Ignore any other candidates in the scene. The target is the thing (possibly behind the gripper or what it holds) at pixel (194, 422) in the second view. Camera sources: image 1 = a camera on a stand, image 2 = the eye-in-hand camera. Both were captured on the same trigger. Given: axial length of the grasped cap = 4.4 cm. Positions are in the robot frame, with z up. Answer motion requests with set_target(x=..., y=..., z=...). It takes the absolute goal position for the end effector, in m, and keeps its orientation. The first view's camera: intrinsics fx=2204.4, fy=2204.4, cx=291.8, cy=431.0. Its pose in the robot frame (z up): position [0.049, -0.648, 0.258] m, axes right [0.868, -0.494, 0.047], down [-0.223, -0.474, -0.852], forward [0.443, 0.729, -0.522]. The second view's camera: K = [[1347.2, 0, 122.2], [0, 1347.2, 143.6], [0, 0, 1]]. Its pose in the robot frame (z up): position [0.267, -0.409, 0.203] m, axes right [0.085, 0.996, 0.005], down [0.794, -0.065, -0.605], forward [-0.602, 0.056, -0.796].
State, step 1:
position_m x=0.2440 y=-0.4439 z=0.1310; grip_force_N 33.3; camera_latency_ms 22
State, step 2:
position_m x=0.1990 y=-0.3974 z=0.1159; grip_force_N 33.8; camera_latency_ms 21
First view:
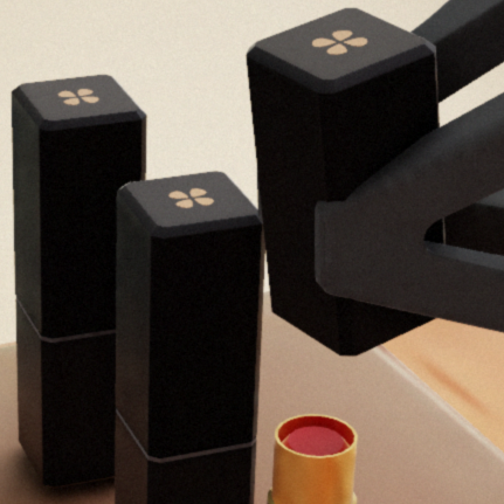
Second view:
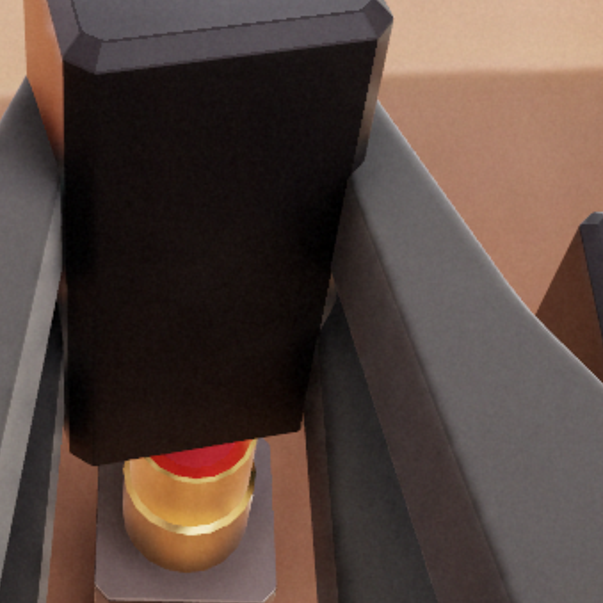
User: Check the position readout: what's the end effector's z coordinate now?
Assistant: 0.1159 m
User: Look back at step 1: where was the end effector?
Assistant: x=0.2440 y=-0.4439 z=0.1310
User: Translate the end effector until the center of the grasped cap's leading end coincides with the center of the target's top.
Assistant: set_target(x=0.1950, y=-0.3935, z=0.0920)
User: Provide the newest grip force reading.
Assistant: 33.8 N
